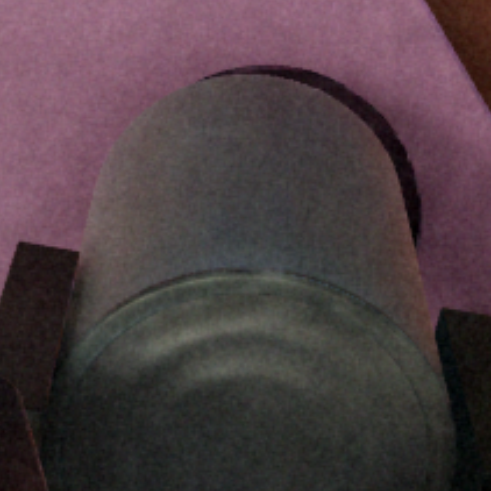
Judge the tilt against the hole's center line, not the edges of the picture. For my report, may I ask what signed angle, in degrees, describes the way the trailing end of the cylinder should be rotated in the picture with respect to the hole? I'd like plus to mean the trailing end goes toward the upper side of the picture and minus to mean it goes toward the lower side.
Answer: +20°

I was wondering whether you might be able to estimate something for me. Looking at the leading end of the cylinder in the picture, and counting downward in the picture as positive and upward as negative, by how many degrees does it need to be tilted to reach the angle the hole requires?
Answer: +20°

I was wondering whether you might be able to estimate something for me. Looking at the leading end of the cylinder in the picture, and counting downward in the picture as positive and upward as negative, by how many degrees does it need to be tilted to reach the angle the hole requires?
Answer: +20°

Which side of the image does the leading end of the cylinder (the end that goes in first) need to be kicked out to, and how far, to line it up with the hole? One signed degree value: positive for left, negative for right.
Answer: -4°

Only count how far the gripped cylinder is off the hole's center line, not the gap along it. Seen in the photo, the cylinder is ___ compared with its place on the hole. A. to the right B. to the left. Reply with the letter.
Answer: B
